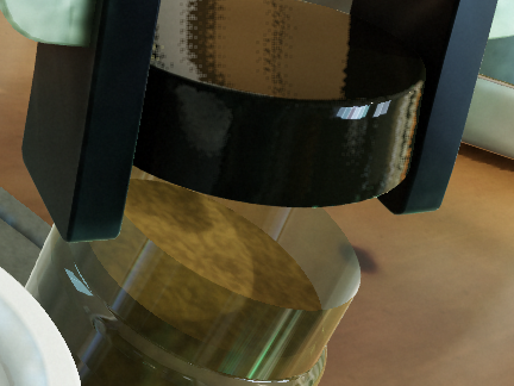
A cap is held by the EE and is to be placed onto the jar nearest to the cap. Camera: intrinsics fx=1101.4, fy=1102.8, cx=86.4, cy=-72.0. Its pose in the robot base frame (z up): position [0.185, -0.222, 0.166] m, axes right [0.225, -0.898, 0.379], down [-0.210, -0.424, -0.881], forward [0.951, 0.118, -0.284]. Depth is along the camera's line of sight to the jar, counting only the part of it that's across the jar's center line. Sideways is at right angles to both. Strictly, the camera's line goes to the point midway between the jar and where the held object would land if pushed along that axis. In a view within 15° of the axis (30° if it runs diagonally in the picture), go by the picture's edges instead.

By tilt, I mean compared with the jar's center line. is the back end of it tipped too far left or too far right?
left

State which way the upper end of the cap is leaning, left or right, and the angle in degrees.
Left, 17 degrees

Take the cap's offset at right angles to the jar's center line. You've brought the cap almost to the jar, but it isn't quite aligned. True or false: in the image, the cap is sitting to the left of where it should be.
True

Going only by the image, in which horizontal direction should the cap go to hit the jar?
Rightward

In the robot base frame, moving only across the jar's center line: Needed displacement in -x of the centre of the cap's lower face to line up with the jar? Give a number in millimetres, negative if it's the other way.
0.5

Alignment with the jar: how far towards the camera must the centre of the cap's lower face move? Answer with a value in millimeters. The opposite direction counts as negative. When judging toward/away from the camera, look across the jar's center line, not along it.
0.2

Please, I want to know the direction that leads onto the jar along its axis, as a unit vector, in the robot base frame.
[0.00, 0.00, -1.00]

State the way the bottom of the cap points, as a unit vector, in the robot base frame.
[0.01, -0.29, -0.96]

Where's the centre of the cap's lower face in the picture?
(246, 129)

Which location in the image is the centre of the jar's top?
(203, 259)

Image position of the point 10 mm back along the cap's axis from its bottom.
(256, 62)

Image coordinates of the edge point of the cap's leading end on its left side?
(97, 95)

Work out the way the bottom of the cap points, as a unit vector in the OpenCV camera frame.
[-0.10, 0.97, 0.24]

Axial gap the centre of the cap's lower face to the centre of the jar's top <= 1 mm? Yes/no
No

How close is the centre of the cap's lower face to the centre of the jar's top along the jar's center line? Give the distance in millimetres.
20.6 mm

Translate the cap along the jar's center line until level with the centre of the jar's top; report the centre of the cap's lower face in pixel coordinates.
(186, 249)

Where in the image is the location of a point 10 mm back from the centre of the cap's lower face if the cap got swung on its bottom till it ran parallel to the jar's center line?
(277, 68)
